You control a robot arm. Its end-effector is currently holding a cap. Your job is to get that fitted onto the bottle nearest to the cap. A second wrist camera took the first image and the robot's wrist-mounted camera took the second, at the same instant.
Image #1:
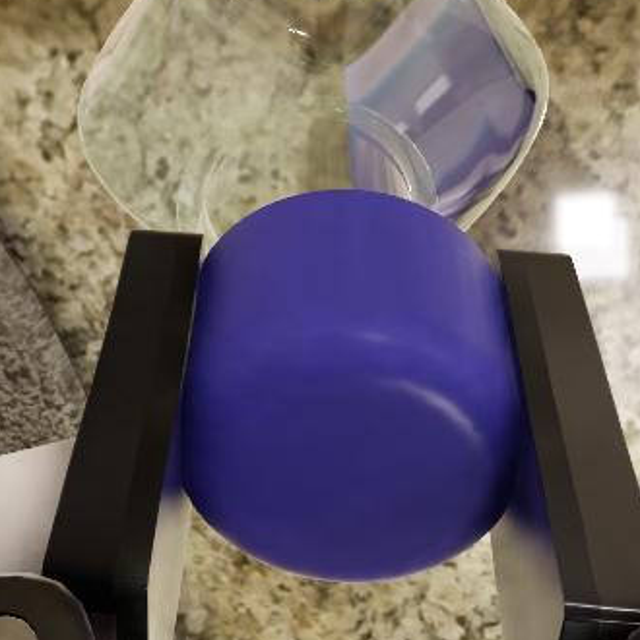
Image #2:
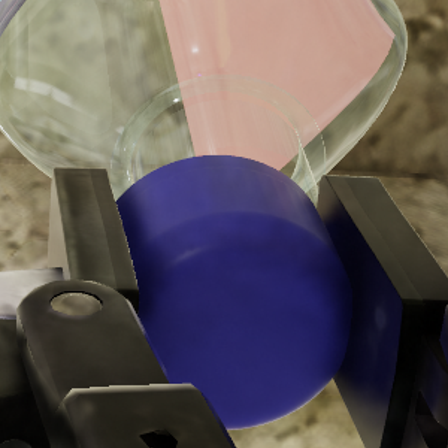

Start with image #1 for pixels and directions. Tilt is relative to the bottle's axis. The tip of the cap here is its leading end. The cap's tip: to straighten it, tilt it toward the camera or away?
Away, by 6°.
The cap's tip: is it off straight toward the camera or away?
Toward, by 6°.
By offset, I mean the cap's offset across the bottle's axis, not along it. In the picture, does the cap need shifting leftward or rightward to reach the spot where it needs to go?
It needs shifting leftward.
